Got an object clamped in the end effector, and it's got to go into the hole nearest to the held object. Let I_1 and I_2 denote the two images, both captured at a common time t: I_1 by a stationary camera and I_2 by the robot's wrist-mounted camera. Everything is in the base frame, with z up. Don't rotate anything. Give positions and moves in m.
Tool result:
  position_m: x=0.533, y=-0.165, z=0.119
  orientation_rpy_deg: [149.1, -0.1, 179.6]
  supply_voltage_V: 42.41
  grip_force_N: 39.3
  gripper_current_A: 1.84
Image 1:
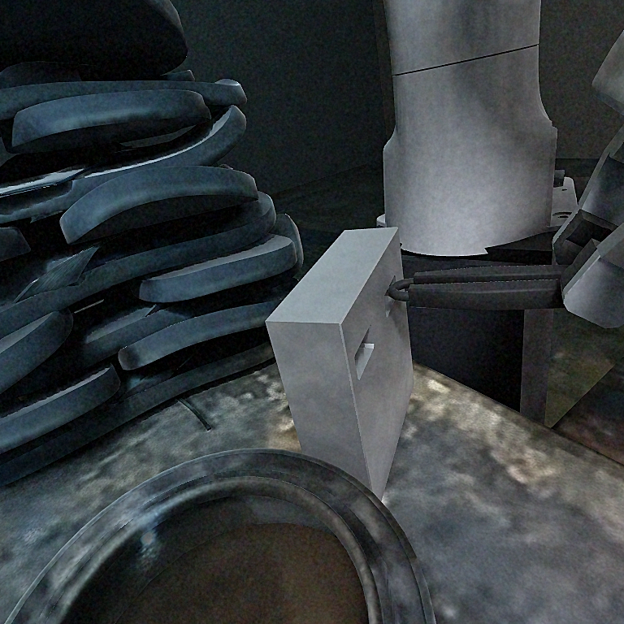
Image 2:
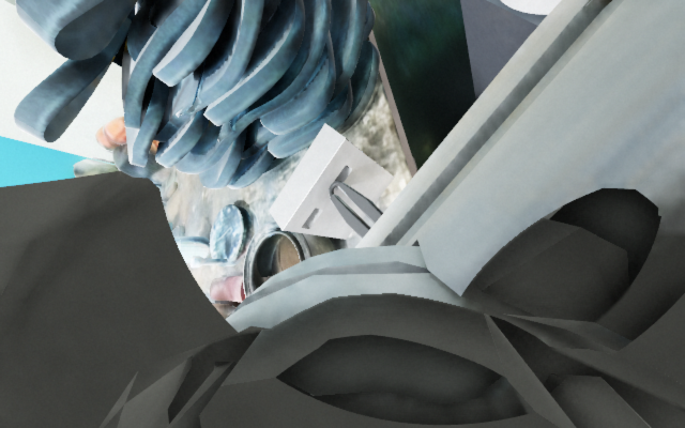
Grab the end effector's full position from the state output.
x=0.533, y=-0.165, z=0.119
